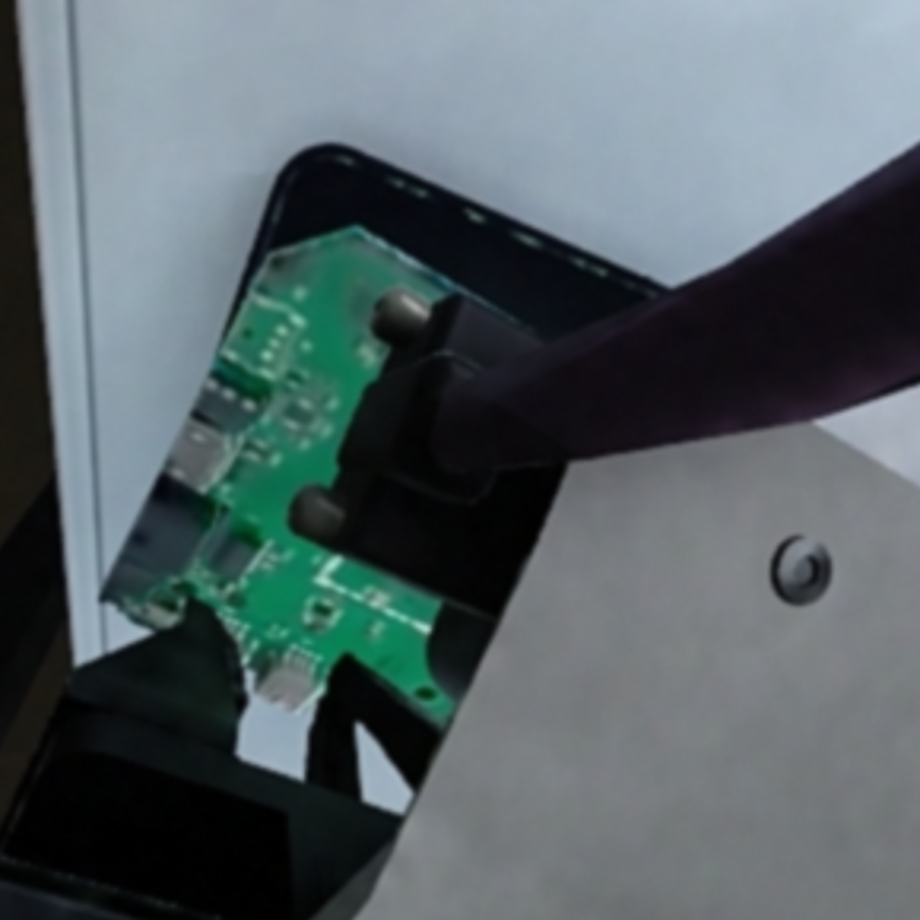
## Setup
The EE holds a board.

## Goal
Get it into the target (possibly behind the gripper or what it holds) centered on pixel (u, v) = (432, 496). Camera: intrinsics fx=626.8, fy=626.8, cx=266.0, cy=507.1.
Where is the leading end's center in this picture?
(393, 550)
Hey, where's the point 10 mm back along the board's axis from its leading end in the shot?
(396, 583)
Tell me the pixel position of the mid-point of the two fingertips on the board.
(265, 646)
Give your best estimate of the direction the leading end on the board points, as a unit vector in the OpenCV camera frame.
[0.09, -0.60, 0.79]
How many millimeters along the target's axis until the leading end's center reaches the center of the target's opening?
10.6 mm
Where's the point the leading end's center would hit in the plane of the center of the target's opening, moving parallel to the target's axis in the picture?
(387, 524)
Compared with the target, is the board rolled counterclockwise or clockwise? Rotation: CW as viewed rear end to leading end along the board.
clockwise
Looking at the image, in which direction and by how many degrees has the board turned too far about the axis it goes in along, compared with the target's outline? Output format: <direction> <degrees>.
clockwise 7
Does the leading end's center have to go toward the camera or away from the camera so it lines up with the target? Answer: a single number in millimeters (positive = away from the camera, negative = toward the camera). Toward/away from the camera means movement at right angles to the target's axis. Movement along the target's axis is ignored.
-4.2
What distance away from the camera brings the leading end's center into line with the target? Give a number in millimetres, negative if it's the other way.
-4.2
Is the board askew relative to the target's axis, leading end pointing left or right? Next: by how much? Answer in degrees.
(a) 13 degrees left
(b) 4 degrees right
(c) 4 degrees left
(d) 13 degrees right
b
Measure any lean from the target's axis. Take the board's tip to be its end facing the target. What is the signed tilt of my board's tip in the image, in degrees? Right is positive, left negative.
4°
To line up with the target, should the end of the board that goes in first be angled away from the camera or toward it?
away
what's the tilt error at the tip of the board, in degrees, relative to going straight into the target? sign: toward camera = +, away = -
+5°
